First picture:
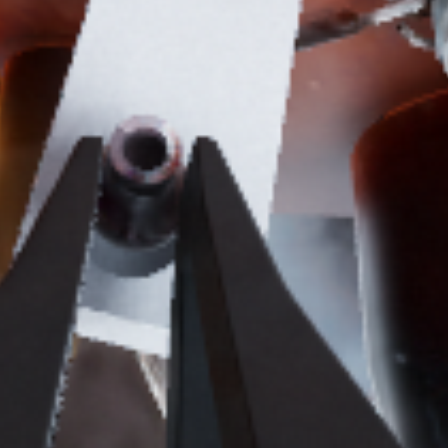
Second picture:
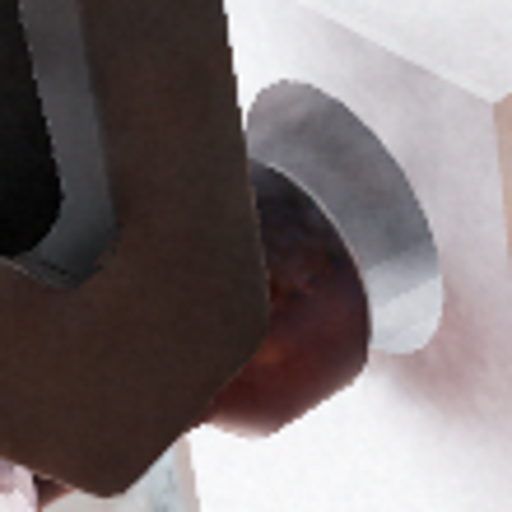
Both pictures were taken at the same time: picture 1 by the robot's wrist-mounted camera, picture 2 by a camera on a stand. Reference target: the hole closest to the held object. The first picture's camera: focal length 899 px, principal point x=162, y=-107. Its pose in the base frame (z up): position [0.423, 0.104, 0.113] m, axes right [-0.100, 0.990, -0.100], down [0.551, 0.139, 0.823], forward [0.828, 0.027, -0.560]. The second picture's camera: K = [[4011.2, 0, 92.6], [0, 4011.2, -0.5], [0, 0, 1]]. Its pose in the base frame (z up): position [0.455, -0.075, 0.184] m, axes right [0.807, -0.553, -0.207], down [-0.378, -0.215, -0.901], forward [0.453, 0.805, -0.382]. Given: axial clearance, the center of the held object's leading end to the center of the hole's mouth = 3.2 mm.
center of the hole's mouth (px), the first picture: x=130, y=218
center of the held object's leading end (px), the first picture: x=136, y=203
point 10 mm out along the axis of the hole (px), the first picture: x=135, y=202
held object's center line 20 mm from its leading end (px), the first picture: x=147, y=160
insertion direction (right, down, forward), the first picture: [-0.10, 0.55, 0.83]
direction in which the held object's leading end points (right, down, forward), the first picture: [-0.10, 0.58, 0.81]
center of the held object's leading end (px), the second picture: x=301, y=260
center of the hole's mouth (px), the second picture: x=341, y=216
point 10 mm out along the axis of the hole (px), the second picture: x=210, y=283
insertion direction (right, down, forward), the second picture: [0.81, -0.38, 0.45]
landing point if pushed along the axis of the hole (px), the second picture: x=342, y=239
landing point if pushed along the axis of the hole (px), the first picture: x=134, y=208
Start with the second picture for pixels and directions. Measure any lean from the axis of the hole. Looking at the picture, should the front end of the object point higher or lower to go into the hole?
lower
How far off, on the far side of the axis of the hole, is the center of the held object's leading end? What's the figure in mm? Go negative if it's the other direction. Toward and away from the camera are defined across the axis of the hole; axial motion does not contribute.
1.2
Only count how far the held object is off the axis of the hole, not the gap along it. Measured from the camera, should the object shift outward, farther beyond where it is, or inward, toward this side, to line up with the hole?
Inward
